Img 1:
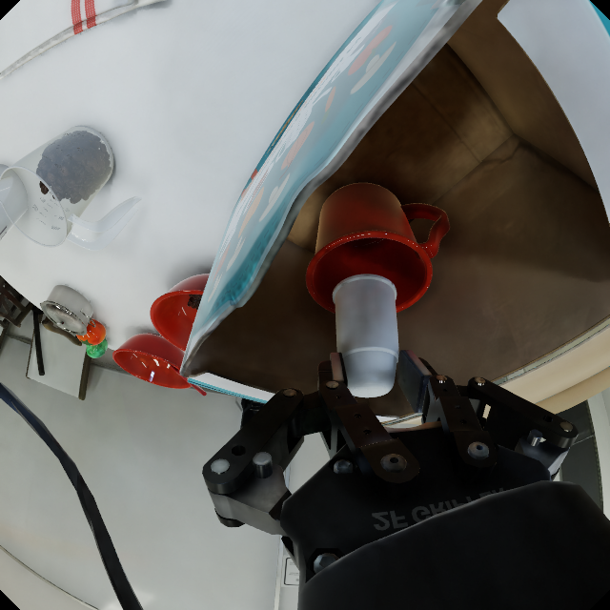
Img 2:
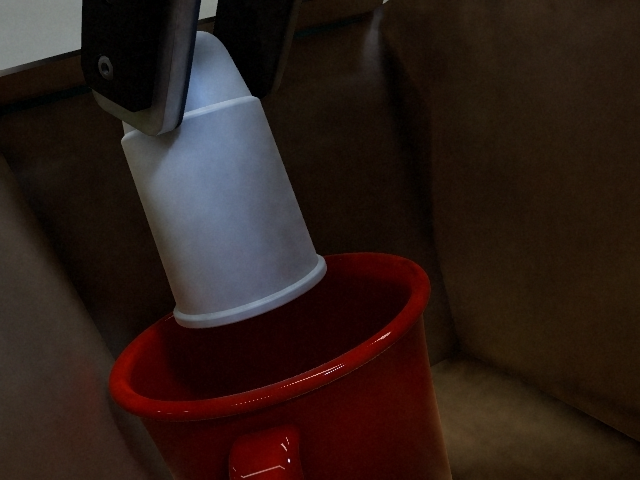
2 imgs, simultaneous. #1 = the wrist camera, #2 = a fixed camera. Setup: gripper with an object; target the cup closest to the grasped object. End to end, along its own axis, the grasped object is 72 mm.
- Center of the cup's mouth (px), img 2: [268, 312]
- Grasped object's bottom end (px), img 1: [364, 293]
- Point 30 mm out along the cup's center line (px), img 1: [373, 319]
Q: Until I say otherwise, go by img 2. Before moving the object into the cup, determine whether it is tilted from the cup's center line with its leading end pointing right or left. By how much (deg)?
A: Right, 0.6 degrees
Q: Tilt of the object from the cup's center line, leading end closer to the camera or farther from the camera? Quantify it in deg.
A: Closer, 1.2 degrees
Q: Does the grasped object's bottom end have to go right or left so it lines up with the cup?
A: Right
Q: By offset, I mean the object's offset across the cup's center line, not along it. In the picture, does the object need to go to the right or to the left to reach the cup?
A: It needs to go to the right.
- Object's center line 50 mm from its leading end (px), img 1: [368, 358]
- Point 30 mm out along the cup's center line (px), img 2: [234, 211]
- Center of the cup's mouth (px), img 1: [370, 283]
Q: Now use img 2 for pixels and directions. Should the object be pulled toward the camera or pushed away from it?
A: pulled
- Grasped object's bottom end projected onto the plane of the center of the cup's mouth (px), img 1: [364, 289]
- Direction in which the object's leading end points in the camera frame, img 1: [0.07, -0.82, 0.58]
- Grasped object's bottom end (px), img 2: [253, 294]
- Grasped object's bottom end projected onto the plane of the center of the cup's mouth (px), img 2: [258, 307]
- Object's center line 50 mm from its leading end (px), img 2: [194, 126]
